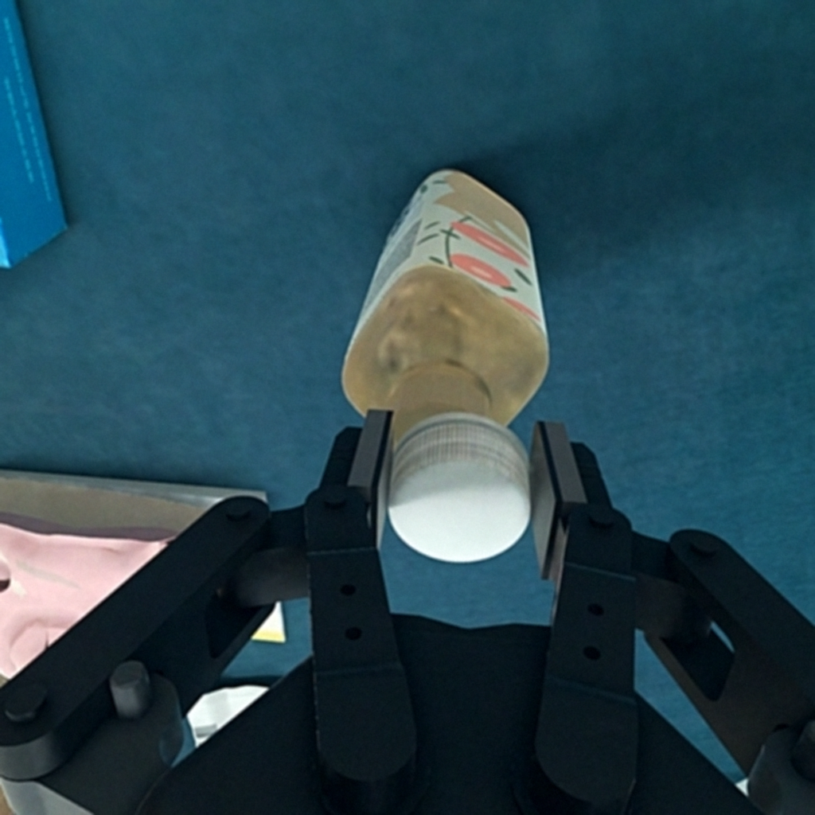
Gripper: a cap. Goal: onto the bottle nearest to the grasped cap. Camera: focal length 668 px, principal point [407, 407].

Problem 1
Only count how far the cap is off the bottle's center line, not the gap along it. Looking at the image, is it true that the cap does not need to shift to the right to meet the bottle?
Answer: Yes

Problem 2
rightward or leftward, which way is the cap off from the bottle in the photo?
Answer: rightward

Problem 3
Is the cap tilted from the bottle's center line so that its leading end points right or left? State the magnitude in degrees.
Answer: 1° left

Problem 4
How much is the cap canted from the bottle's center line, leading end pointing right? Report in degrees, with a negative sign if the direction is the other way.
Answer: -1

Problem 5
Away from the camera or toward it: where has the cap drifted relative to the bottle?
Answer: Away from it

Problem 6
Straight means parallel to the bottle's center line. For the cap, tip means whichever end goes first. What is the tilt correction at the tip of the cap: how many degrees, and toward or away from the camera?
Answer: 2° away from the camera

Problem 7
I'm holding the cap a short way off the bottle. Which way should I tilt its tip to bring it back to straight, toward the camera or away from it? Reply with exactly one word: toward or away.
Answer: away

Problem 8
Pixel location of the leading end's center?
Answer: [459, 467]

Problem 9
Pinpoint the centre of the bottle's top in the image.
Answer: [435, 450]

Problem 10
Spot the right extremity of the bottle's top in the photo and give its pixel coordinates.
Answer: [493, 454]

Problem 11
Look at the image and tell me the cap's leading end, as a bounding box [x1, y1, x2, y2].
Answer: [391, 411, 528, 517]

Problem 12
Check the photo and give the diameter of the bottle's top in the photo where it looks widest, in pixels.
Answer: 114

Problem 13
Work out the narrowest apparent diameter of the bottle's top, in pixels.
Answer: 92

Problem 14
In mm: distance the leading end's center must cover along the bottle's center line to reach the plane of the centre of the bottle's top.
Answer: 3 mm

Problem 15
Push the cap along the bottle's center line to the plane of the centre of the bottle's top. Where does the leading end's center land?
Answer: [459, 461]

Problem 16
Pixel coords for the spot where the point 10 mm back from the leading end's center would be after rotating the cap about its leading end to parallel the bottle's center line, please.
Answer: [458, 490]
